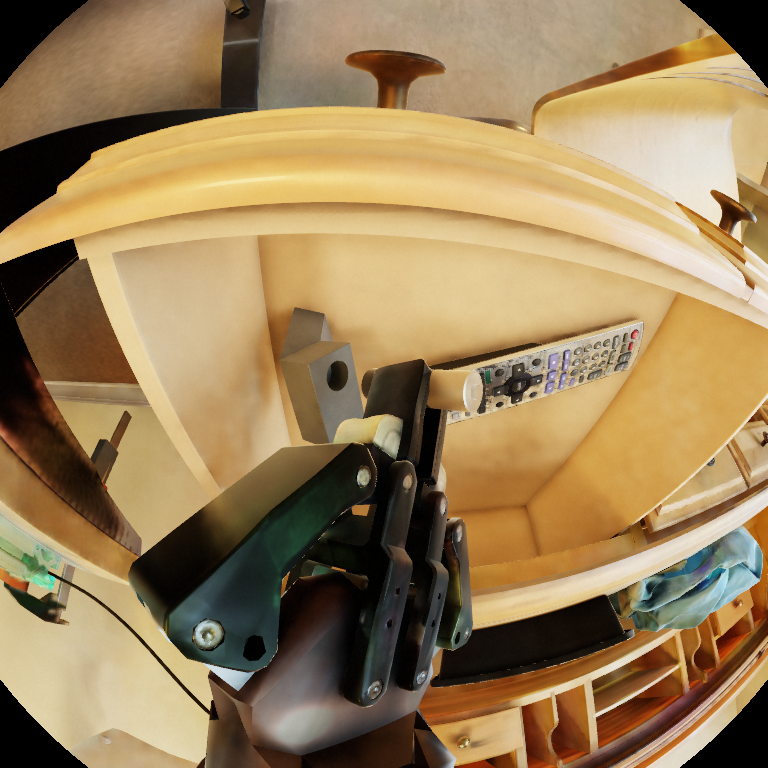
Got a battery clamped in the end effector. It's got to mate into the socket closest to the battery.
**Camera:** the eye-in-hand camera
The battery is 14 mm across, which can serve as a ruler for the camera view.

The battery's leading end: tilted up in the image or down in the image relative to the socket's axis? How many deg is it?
down, 4°
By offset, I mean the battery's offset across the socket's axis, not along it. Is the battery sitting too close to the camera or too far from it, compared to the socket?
Too close
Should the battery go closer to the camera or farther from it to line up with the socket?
Farther
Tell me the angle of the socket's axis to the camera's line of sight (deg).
46°
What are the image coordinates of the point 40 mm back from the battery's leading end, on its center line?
(454, 390)
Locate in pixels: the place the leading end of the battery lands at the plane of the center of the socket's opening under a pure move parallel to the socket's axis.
(328, 377)
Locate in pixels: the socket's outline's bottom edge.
(335, 391)
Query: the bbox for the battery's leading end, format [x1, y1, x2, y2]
[360, 368, 384, 401]
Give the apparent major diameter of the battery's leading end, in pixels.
33 px
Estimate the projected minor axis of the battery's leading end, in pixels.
23 px
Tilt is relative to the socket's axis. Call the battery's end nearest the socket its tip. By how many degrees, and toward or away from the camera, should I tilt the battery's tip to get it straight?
8 degrees, toward the camera.
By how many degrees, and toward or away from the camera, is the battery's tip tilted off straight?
8 degrees, away from the camera.
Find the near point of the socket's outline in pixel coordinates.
(326, 374)
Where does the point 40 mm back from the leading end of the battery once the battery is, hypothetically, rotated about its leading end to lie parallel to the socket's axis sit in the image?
(460, 399)
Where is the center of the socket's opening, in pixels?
(337, 375)
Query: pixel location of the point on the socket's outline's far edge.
(348, 377)
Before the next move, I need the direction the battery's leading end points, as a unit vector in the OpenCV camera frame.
[-0.73, -0.05, 0.68]
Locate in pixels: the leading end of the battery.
(373, 384)
